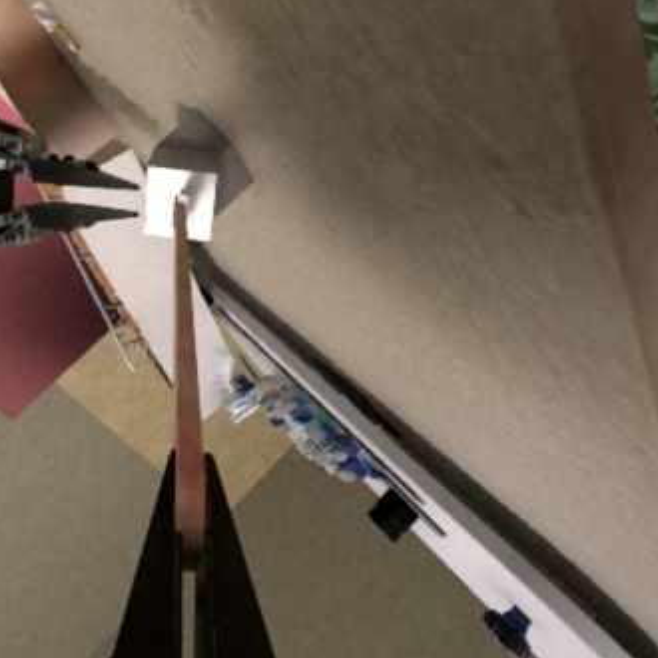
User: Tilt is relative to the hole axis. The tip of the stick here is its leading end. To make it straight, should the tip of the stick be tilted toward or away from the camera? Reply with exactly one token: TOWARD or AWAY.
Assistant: TOWARD
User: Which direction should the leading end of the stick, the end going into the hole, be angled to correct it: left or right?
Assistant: right
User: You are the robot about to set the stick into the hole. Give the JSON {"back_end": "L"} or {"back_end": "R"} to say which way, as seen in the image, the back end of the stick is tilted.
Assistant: {"back_end": "R"}
